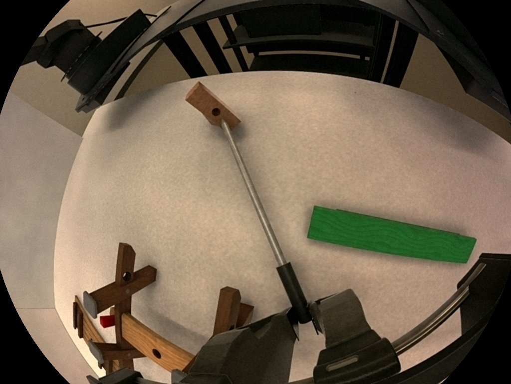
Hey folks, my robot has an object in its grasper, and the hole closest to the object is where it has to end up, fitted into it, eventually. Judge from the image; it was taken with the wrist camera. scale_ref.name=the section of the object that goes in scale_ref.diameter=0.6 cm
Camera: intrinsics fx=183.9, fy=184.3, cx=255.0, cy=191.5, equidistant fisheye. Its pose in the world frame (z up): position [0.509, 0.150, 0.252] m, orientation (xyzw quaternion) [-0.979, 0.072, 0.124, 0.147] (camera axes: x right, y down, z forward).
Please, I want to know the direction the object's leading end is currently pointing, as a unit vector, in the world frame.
[-0.27, 0.96, 0.02]
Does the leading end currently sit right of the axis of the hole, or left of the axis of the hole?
right
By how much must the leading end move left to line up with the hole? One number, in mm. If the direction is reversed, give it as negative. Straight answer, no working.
3.2
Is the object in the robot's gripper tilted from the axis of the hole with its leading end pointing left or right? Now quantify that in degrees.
1° left
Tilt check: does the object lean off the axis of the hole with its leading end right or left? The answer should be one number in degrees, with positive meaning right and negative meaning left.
-1
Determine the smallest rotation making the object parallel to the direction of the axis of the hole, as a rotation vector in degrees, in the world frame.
[-23, -7, 3]
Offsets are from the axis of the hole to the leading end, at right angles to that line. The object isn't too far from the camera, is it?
Yes, it is.
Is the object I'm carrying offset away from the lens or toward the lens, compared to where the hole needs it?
It's offset away from the lens.
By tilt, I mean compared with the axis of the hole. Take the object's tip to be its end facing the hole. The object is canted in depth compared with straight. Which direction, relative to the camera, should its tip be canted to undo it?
Away from the camera
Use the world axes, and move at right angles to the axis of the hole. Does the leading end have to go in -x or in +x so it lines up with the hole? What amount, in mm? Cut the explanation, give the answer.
2.5 mm -x
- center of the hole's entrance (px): [216, 112]
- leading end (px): [222, 119]
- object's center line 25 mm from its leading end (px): [230, 138]
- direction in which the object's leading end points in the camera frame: [-0.37, -0.87, 0.34]
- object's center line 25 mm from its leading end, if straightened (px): [226, 129]
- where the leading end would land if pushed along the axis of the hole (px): [222, 119]
